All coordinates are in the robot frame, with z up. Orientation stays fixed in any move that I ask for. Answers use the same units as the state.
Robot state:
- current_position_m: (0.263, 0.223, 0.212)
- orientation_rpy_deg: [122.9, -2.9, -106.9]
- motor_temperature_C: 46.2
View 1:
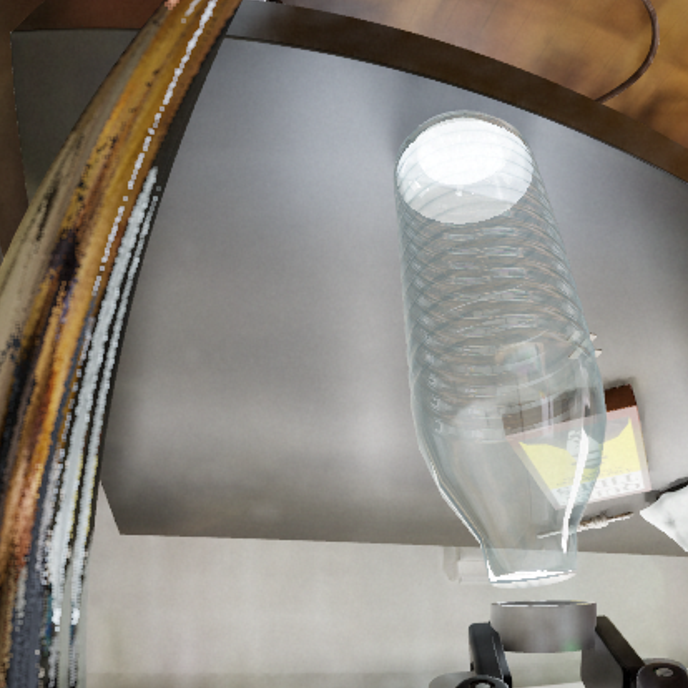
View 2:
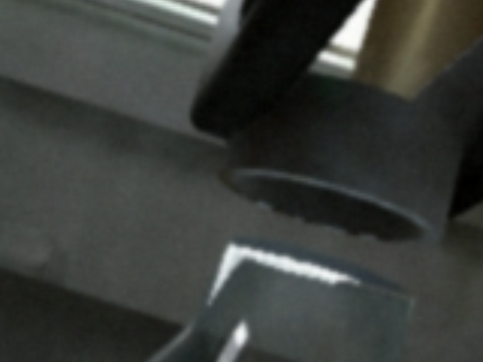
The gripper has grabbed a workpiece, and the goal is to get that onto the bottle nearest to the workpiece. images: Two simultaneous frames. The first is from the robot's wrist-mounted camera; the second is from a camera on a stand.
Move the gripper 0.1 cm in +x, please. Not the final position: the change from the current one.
(0.001, 0.000, 0.000)
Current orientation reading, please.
[122.9, -2.9, -106.9]
